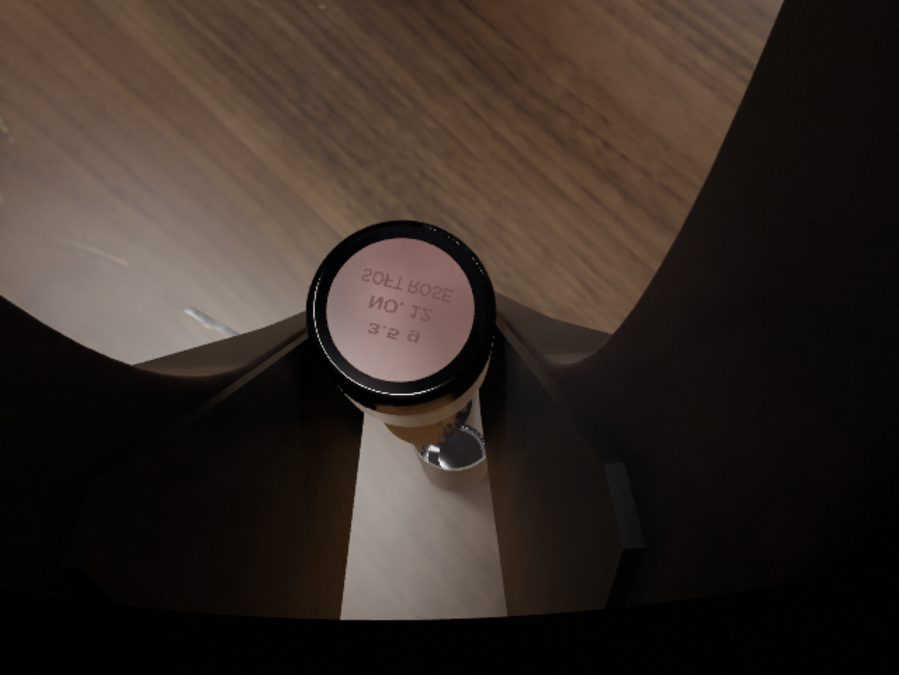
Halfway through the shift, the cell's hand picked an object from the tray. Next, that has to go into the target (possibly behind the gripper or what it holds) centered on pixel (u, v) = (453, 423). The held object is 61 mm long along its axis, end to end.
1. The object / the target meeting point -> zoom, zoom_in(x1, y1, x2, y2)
zoom_in(330, 290, 570, 530)
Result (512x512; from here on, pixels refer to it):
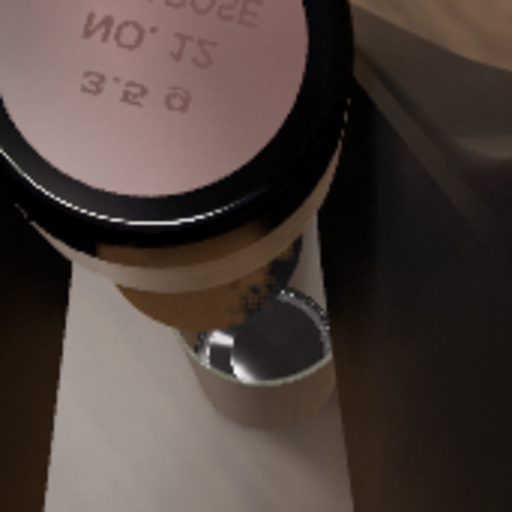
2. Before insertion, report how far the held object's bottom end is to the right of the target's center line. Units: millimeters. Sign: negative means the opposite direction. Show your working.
Bottom at (201, 230), target at (262, 284)
Gap along the axis ≈ 28.9 mm
Pushed straight in, it lands at (215, 288)
Its miss has a component of 47.0 px to the left
Scale that way ≈ 10.63 px/mm
Offset = 47.0 / 10.63 = 4.4 mm
So: -4.4
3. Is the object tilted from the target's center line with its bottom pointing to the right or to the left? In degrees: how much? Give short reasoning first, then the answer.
Bottom at (201, 230)
50 mm back along its center line: (163, 91)
If it were straight, that would be at (158, 47)
The difference has a component of 6.0 px to the right
At about 19.59 px/mm, that's 6.0 / 19.59 = 0.3 mm
Its rear end leans asin(0.3 / 50) = 0° that way
So: 0°
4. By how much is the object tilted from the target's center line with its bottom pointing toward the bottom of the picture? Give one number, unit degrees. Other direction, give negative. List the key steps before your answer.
Bottom at (201, 230)
50 mm back along its center line: (163, 91)
If it were straight, that would be at (158, 47)
The difference has a component of 44.0 px toward the bottom of the picture
At about 18.86 px/mm, that's 44.0 / 18.86 = 2.3 mm
Its rear end leans asin(2.3 / 50) = 3° that way, so its bottom points toward the top of the picture
So: -3
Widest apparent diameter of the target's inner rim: 190 px
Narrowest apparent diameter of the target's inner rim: 186 px
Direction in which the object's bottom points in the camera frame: [0.01, 0.21, 0.98]
